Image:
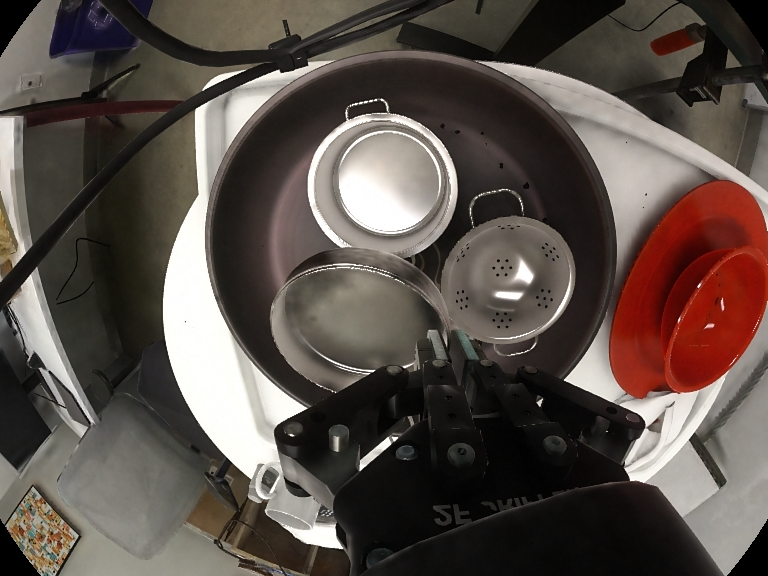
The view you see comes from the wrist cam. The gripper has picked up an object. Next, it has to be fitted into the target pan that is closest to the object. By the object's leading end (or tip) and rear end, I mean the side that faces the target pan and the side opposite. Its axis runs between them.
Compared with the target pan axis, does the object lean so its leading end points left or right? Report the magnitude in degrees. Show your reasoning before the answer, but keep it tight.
Leading end at [362, 319]
30 mm back along its center line: [353, 357]
If it were straight, that would be at [349, 351]
The difference has a component of 5.1 px right
At about 2.0 px/mm, that's 5.1 / 2.0 = 2.6 mm
Its rear end leans asin(2.6 / 30) = 5° that way, so its leading end points left
Final answer: Left, 5 degrees

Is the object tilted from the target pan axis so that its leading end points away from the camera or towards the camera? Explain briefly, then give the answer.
Leading end at [362, 319]
30 mm back along its center line: [353, 357]
If it were straight, that would be at [349, 351]
The difference has a component of 5.2 px away from the camera
At about 1.47 px/mm, that's 5.2 / 1.47 = 3.5 mm
Its rear end leans asin(3.5 / 30) = 7° that way, so its leading end points towards the camera
Final answer: Towards
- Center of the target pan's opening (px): [397, 296]
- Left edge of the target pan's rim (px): [210, 232]
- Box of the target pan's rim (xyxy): [210, 58, 610, 434]
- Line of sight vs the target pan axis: 29 degrees
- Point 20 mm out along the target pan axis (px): [393, 312]
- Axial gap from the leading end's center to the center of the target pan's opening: 34.1 mm
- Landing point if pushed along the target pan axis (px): [374, 292]
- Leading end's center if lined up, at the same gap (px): [390, 324]
